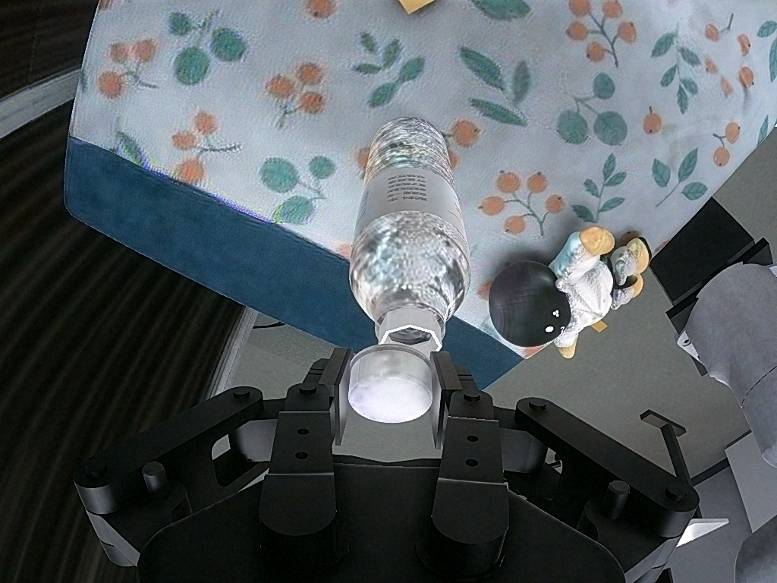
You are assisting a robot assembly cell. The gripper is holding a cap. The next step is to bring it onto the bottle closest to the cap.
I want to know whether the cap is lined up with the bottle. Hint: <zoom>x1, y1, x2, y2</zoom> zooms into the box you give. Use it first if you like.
<zoom>290, 270, 480, 460</zoom>
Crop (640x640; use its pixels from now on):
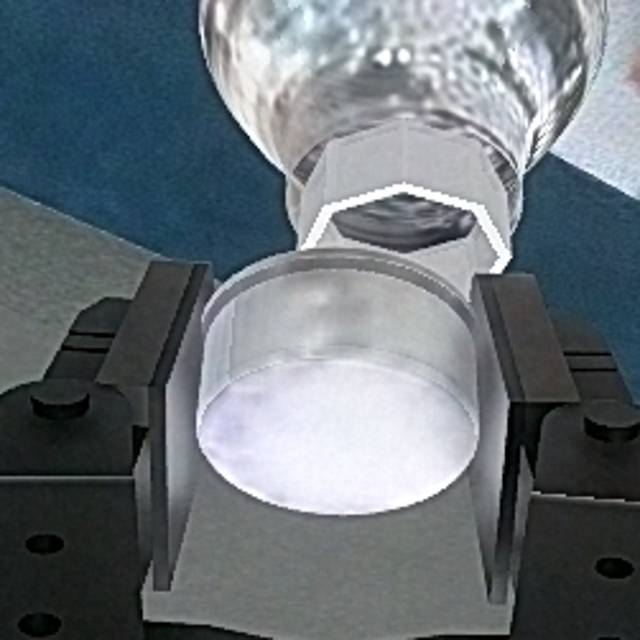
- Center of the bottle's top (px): (404, 258)
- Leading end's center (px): (340, 341)
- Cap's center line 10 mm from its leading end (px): (337, 414)
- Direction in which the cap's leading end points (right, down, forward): [0.03, -0.64, 0.77]
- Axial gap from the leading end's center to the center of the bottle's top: 15.2 mm
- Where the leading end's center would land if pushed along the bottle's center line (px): (344, 240)
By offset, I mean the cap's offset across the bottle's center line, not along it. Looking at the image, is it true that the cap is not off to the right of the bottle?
Yes
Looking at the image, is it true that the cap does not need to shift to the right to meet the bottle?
No
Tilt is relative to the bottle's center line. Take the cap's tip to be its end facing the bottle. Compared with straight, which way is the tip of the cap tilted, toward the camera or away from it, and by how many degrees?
Away from the camera, 2°
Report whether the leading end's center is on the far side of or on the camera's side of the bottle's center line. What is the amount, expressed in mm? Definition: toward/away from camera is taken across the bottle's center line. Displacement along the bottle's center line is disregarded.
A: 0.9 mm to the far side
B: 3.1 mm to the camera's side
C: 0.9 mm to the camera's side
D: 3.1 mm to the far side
B
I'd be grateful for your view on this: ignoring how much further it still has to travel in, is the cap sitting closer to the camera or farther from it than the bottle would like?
closer
